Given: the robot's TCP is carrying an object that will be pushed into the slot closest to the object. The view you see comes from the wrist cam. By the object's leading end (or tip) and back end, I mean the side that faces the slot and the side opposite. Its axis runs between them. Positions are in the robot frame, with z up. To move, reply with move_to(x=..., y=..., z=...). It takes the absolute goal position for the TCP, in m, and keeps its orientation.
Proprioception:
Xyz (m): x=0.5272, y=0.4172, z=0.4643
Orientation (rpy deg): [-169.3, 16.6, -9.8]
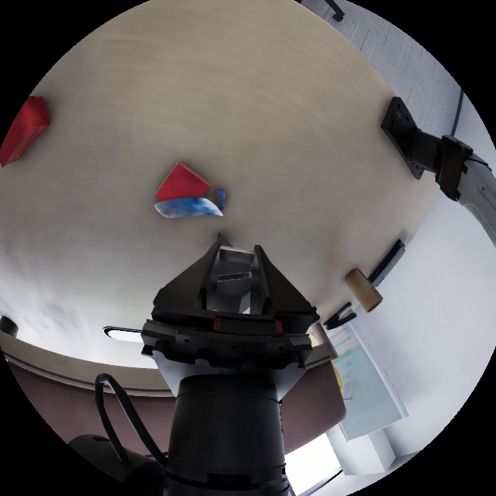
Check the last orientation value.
[-169.3, 16.6, -9.8]
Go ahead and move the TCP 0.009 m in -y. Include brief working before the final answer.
Now at x=0.5272, y=0.4172, z=0.4643
Move by x=0.0000, y=-0.0090, z=0.0000
x: 0.5272 + 0.0000 = 0.5272
y: 0.4172 - 0.0090 = 0.4082
z: 0.4643 + 0.0000 = 0.4643
=> move_to(x=0.5272, y=0.4082, z=0.4643)
